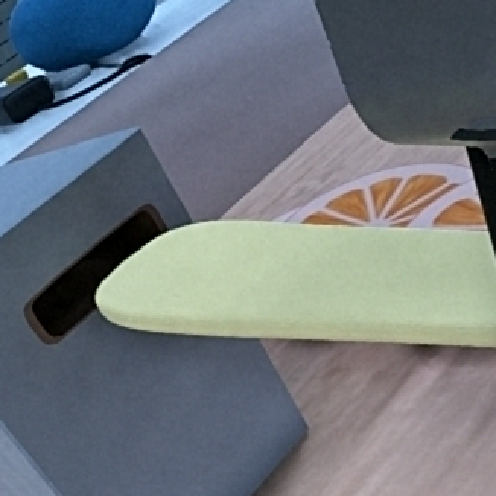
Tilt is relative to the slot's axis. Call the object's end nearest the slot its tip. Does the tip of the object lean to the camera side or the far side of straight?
It leans to the camera side, by 3°.
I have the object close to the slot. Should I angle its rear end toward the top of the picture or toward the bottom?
Top
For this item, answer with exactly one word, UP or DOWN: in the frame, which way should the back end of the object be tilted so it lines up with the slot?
UP
